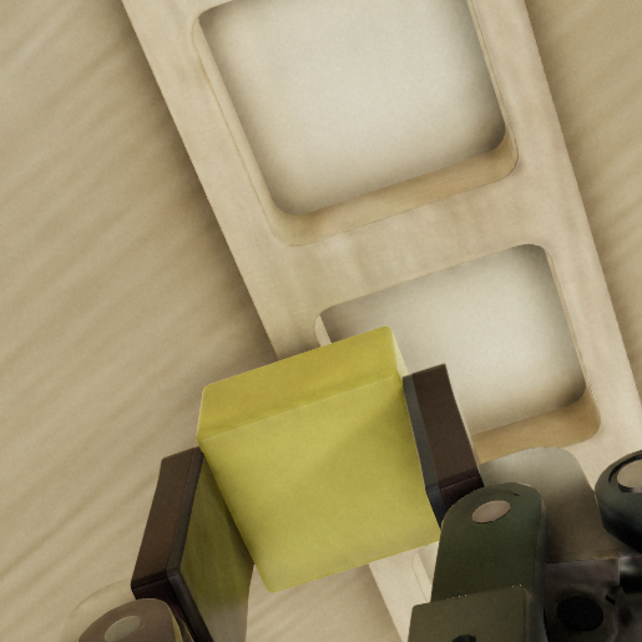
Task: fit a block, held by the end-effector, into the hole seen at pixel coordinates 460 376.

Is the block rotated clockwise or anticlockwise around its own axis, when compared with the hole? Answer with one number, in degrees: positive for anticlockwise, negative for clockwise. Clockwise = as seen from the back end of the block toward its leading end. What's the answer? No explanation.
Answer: 0

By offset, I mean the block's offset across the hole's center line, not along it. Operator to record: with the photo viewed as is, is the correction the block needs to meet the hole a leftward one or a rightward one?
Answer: Rightward

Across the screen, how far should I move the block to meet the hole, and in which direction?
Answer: 23 mm to the right

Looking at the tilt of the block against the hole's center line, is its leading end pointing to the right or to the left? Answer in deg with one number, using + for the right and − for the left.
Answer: 0

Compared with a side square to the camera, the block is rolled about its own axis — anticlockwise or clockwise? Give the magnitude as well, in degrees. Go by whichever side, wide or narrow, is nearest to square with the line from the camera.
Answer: 18° anticlockwise

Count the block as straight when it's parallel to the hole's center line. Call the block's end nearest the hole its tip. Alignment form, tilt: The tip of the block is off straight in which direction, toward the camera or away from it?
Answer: The tip is off straight by 3° away from the camera.

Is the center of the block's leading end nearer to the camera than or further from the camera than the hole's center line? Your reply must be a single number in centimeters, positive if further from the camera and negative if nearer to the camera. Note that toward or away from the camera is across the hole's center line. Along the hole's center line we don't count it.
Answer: 0.4
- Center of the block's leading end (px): [327, 433]
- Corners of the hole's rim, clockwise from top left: [306, 314], [545, 237], [605, 435], [384, 502]
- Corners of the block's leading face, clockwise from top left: [200, 384], [389, 321], [449, 479], [270, 536]
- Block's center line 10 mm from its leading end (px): [329, 465]
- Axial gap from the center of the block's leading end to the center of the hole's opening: 0.5 cm
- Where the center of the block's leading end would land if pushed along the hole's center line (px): [327, 416]
